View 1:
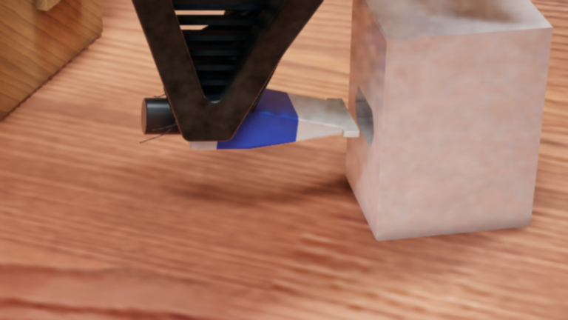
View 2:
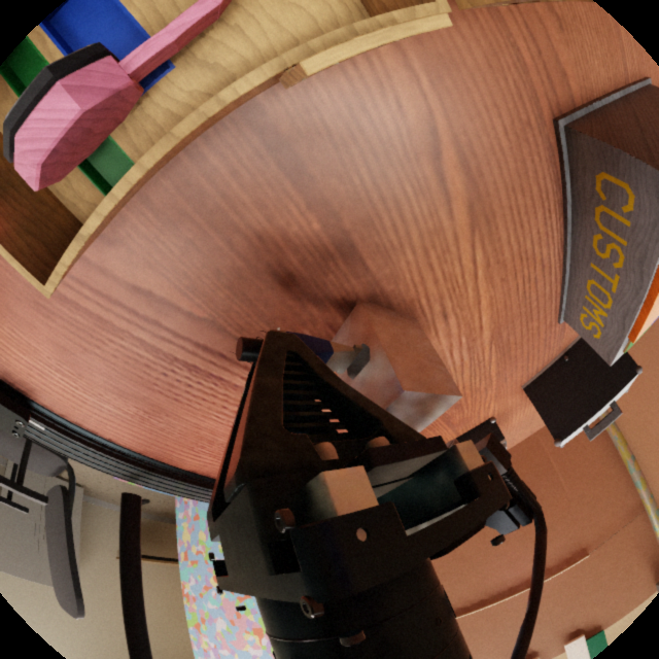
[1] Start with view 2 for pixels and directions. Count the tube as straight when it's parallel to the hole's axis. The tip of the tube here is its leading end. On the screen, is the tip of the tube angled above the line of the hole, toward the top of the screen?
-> Yes
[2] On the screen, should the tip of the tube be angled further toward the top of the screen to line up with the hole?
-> No
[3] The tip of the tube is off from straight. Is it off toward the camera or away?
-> away
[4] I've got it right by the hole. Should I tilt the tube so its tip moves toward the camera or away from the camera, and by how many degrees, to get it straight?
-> Tip toward the camera, 4°
